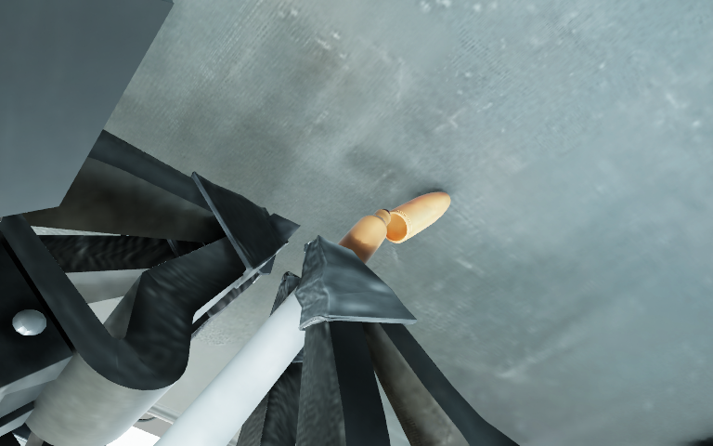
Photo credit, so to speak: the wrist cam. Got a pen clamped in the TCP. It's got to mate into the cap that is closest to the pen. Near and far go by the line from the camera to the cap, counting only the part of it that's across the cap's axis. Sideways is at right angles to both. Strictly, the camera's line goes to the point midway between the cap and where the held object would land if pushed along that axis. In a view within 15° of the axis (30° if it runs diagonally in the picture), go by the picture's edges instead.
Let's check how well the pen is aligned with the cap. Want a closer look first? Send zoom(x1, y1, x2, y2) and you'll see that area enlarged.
zoom(320, 150, 430, 260)
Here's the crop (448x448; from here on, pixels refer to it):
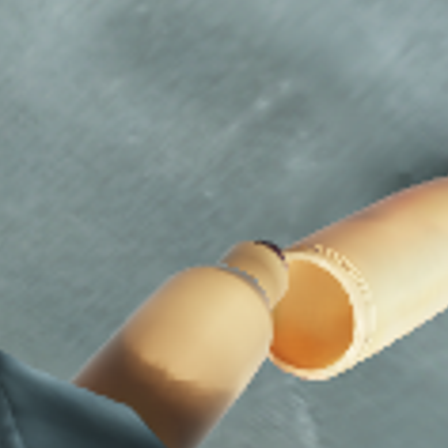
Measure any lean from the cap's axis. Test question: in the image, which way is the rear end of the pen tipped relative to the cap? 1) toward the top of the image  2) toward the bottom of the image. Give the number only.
2
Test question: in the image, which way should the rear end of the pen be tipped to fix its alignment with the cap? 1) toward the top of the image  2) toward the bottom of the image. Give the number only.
1
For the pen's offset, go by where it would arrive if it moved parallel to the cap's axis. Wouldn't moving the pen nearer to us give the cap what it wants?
No
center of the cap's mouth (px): (303, 315)
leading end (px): (275, 249)
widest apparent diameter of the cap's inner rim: 116 px
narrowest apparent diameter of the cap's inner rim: 98 px
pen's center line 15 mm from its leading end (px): (208, 328)
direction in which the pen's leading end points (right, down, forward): [0.43, -0.47, 0.77]
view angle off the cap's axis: 32 degrees
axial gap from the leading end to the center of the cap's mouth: 8 mm
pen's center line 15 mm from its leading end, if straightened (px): (191, 290)
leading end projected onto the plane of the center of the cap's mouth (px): (314, 229)
